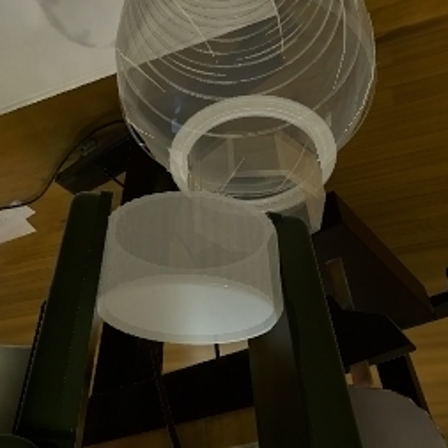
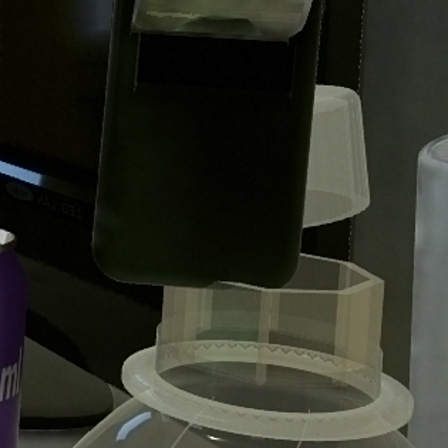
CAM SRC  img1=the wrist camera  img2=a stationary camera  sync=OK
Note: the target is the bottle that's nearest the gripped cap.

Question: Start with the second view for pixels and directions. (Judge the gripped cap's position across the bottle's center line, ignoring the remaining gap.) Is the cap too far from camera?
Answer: Yes

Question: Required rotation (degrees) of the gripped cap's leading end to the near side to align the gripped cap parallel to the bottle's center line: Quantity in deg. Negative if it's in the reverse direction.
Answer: 2

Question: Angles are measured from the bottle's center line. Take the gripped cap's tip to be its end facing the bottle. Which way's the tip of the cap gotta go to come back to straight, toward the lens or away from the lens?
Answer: Toward

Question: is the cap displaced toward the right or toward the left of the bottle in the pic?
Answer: toward the left

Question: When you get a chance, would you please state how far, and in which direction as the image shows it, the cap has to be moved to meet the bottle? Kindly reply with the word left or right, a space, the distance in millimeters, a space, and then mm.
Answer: right 3.6 mm

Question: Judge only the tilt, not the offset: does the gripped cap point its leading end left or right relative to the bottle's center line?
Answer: right
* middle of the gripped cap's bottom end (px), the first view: (188, 237)
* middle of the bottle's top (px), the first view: (257, 214)
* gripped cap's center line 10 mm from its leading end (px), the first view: (188, 295)
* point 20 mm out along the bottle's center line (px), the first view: (271, 326)
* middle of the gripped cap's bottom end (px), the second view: (245, 208)
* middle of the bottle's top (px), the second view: (273, 268)
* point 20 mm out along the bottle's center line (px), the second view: (286, 89)
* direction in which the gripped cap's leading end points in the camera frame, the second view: [0.08, 1.00, 0.05]
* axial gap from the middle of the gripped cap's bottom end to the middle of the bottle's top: 4.7 mm
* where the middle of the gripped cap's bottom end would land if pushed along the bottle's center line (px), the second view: (243, 246)
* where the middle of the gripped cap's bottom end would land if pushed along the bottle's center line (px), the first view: (189, 215)
